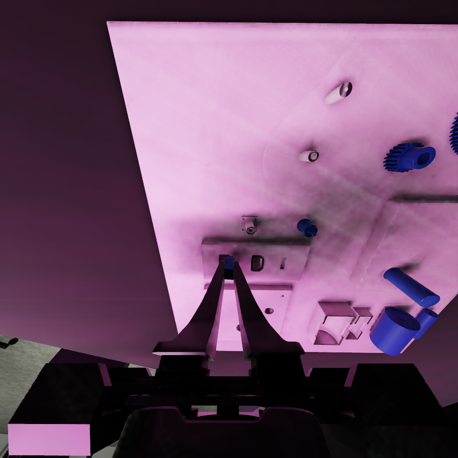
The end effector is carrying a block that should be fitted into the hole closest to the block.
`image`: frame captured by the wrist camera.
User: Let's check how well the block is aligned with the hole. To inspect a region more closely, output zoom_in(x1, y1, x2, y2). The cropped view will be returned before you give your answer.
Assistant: zoom_in(170, 210, 270, 310)
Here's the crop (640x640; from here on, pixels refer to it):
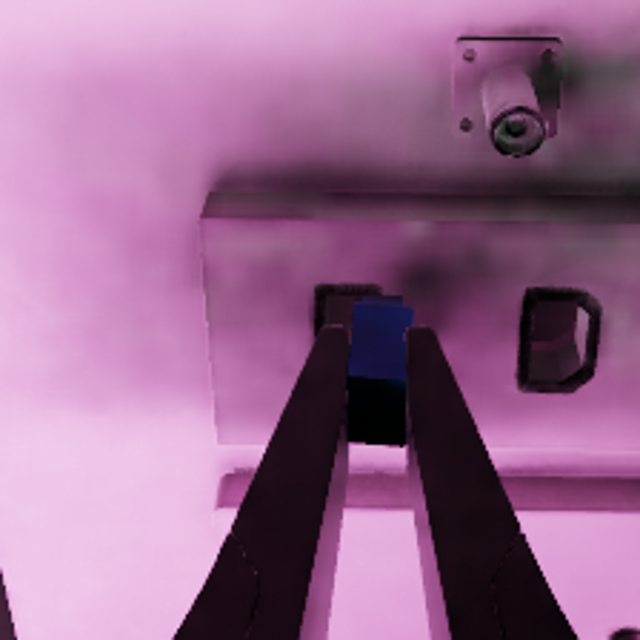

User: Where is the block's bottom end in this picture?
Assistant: (379,348)

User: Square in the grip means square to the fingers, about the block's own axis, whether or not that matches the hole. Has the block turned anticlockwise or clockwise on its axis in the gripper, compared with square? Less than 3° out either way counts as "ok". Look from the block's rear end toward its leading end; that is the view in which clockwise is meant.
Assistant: Clockwise

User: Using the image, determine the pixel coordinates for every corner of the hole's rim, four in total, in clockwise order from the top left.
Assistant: (325,293), (369,294), (369,383), (326,383)

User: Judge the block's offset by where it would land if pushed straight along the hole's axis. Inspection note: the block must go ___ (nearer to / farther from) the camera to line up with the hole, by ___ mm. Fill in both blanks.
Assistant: Farther from, 4 mm

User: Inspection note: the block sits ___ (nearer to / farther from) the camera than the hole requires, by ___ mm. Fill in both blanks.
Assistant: Nearer to, 4 mm

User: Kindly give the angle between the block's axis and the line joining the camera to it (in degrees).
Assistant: 19°

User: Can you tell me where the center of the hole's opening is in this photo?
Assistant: (347,339)

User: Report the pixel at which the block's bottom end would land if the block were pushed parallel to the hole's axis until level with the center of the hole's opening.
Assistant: (379,322)

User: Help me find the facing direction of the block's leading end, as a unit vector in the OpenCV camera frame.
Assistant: [0.02, -0.10, 0.99]

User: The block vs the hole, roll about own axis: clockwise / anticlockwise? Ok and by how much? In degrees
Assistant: Clockwise, 4°

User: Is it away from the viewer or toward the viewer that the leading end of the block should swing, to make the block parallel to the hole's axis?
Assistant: Toward

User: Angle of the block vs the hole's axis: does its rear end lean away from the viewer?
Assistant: No

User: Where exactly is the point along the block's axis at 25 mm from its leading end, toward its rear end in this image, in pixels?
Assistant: (376,407)

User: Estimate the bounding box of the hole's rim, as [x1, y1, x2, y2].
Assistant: [325, 293, 369, 383]

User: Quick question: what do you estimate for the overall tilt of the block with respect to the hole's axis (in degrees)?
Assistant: 20°
